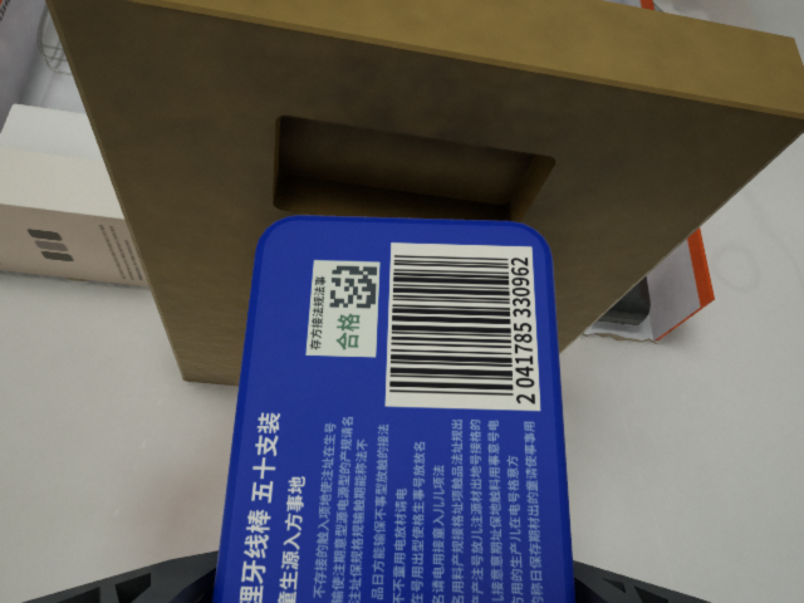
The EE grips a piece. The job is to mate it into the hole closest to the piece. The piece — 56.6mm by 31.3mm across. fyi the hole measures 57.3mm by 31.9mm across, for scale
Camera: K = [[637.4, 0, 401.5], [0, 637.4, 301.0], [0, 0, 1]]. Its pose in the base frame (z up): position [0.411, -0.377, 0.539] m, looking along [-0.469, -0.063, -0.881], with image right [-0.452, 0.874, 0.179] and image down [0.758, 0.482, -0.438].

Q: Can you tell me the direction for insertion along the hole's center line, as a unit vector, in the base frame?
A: [-0.90, -0.43, 0.00]
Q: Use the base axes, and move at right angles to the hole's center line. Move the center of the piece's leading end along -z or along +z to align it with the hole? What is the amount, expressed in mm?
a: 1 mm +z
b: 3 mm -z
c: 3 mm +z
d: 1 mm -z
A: c
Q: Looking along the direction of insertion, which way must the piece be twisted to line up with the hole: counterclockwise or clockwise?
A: clockwise
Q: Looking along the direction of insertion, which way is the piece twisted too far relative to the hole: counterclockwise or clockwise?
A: counterclockwise
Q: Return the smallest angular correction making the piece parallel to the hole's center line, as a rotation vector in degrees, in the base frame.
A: [2, -5, -1]
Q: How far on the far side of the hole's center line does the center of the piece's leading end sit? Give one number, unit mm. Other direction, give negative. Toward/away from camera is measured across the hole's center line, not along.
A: 3
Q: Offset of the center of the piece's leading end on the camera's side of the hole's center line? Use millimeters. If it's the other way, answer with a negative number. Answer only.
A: -3
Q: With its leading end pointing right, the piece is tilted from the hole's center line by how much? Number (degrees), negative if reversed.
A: -1
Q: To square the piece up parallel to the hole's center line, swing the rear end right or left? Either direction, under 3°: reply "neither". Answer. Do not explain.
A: neither
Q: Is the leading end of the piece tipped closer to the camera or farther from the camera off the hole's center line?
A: Closer
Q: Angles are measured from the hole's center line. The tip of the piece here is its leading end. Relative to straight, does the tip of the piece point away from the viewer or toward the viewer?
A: toward
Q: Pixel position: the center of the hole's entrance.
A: (406, 185)
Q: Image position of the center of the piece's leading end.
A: (404, 248)
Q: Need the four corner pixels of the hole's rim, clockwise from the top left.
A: (273, 113), (561, 158), (508, 240), (272, 209)
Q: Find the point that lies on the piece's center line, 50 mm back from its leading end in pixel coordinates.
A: (397, 494)
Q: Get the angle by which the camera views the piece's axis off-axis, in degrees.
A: 64°
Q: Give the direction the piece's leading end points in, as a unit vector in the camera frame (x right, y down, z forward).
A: [0.03, -0.93, 0.37]
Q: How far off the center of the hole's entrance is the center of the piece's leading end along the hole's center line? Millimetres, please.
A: 14 mm
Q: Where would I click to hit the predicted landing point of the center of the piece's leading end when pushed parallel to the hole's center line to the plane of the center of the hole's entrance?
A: (406, 195)
